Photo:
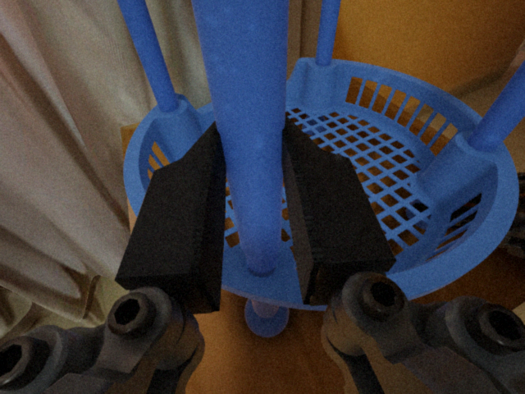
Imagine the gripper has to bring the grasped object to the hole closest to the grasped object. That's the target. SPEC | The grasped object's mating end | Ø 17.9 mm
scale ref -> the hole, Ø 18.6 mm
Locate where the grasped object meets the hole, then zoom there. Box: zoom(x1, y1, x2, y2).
zoom(210, 190, 340, 320)
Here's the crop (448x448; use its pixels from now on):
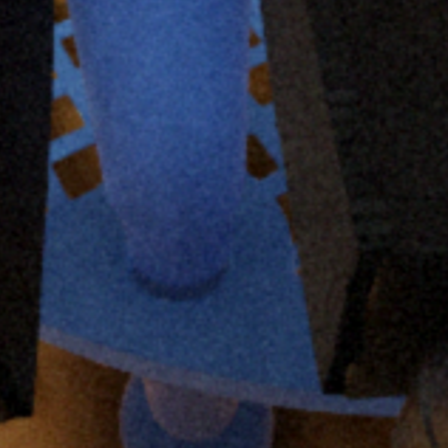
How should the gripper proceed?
It's lined up and straight, so push it straight in.
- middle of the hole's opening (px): x=178, y=248
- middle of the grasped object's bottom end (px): x=179, y=239
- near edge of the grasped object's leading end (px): x=184, y=289
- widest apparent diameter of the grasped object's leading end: 107 px
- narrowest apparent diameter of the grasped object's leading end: 96 px
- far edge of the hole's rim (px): x=173, y=199
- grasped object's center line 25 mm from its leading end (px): x=173, y=157
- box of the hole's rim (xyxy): [124, 199, 233, 301]
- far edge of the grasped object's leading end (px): x=175, y=192
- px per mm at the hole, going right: 5.8
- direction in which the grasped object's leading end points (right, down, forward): [0.04, 0.67, 0.74]
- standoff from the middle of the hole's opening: 3.1 mm
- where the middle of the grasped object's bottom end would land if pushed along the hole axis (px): x=180, y=247
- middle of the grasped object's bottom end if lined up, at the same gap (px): x=177, y=240
